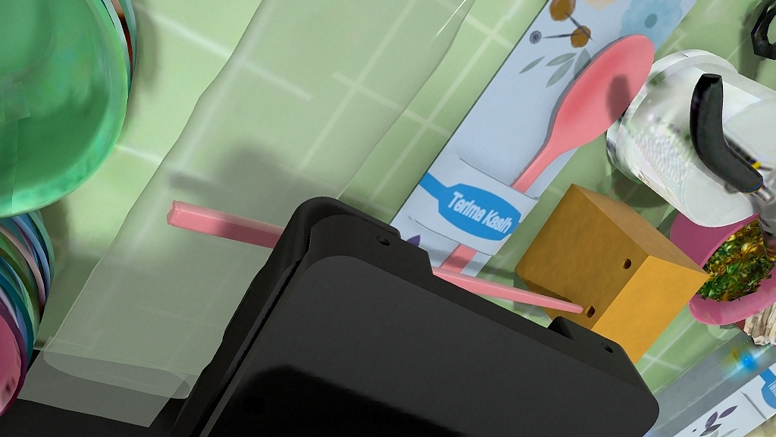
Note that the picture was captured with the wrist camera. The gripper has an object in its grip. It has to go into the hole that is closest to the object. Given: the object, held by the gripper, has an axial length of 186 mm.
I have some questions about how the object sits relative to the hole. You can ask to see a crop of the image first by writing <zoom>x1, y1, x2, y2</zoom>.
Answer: <zoom>500, 270, 600, 370</zoom>
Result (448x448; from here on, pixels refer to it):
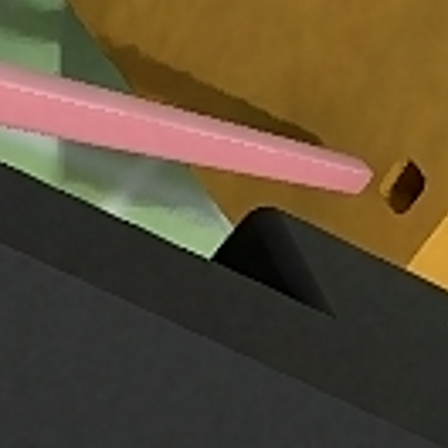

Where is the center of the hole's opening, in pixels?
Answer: (402, 185)

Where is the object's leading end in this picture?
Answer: (356, 176)

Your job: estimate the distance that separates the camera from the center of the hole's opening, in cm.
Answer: 28.6 cm

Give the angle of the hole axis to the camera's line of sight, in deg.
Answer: 42°

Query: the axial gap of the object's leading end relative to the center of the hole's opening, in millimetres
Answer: 2.9 mm

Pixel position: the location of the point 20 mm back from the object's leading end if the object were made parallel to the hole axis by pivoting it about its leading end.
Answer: (212, 140)

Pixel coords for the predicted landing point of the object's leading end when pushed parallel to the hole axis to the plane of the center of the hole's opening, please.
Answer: (376, 181)

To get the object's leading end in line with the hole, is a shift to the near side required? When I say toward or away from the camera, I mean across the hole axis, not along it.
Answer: Yes

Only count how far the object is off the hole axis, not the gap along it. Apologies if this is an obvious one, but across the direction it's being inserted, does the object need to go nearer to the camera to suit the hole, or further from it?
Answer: nearer

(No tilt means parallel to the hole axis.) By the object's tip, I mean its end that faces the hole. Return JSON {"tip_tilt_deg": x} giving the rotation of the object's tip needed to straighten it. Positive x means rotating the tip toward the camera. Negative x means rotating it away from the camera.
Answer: {"tip_tilt_deg": 8}

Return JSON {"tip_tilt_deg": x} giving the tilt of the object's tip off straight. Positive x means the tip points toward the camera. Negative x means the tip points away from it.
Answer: {"tip_tilt_deg": -8}
